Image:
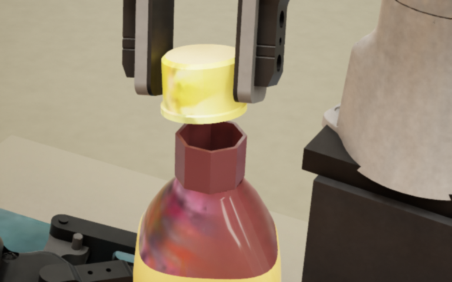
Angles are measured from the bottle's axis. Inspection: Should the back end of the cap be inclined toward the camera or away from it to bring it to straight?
The back end should be inclined 9° toward the camera.

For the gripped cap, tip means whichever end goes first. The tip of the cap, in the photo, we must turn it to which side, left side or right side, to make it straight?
left

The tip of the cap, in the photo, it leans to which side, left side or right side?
right

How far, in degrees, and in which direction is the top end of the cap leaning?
4° to the left

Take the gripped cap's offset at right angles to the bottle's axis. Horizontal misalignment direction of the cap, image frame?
left

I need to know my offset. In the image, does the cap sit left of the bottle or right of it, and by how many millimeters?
Left of it, 3.1 mm
